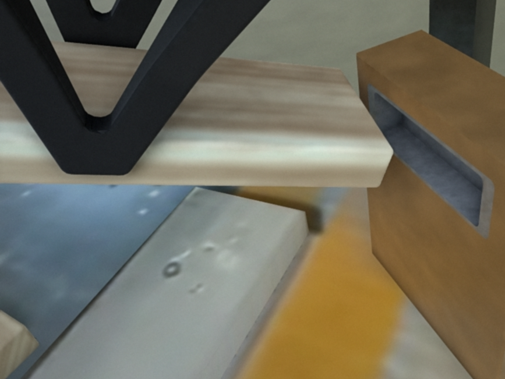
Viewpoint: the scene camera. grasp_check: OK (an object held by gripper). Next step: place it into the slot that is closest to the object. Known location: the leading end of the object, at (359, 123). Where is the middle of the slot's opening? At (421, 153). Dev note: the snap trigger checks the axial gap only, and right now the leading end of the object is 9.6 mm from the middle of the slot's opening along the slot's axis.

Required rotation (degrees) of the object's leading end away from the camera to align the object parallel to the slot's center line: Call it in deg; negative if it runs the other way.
-8

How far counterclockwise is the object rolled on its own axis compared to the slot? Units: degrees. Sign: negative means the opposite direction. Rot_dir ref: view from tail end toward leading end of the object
-5

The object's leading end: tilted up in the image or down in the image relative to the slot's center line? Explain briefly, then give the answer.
Leading end at (359, 123)
50 mm back along its center line: (200, 114)
If it were straight, that would be at (210, 182)
The difference has a component of 64.9 px up in the image
At about 3.46 px/mm, that's 64.9 / 3.46 = 18.8 mm
Its tail end leans asin(18.8 / 50) = 22° that way, so its leading end points down in the image
=> Down

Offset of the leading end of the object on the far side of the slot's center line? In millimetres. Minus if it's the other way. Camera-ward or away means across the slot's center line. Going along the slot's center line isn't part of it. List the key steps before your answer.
Leading end at (359, 123), slot at (421, 153)
Gap along the axis ≈ 9.6 mm
Pushed straight in, it lands at (385, 112)
Its miss has a component of 17.6 px away from the camera
Scale that way ≈ 1.45 px/mm
Offset = 17.6 / 1.45 = 12.1 mm
=> 12.1
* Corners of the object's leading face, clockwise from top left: (341, 66), (396, 150), (380, 189), (330, 101)
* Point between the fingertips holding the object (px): (98, 110)
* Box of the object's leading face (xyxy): [330, 66, 396, 189]
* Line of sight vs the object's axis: 64°
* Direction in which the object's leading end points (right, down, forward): [0.94, 0.02, 0.34]
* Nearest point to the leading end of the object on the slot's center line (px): (394, 165)
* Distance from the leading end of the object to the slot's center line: 20.1 mm
